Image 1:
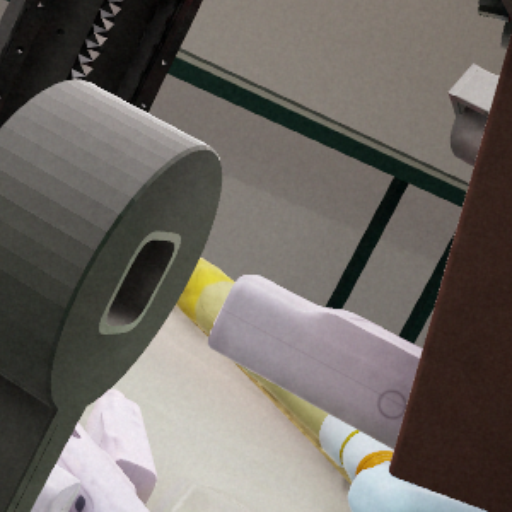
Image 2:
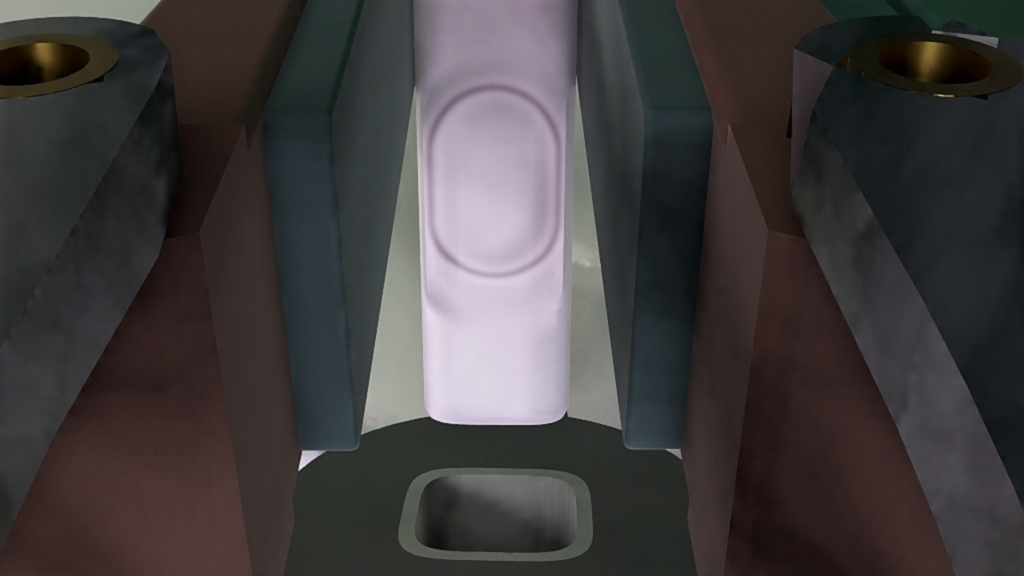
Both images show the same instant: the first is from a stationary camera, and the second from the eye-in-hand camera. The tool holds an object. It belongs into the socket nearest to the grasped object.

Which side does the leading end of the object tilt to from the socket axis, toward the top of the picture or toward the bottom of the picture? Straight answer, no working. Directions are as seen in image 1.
Down
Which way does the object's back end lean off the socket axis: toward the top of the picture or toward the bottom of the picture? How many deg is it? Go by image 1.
Up, 2 degrees
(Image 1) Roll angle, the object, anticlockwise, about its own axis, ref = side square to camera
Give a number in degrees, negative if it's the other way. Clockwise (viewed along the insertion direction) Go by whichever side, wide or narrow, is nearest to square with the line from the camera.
9
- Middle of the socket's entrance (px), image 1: (141, 282)
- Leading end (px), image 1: (230, 308)
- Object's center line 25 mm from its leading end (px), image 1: (374, 385)
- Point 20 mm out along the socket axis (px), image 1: (246, 345)
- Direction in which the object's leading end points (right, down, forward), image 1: [-0.82, -0.43, 0.37]
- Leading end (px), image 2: (497, 399)
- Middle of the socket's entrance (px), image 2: (497, 511)
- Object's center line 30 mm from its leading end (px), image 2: (496, 102)
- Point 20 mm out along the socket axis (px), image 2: (496, 338)
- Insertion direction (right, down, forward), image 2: [0.00, 0.94, 0.35]
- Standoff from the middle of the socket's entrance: 15.0 mm
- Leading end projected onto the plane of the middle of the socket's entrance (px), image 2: (497, 530)
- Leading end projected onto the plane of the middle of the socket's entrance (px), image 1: (151, 262)
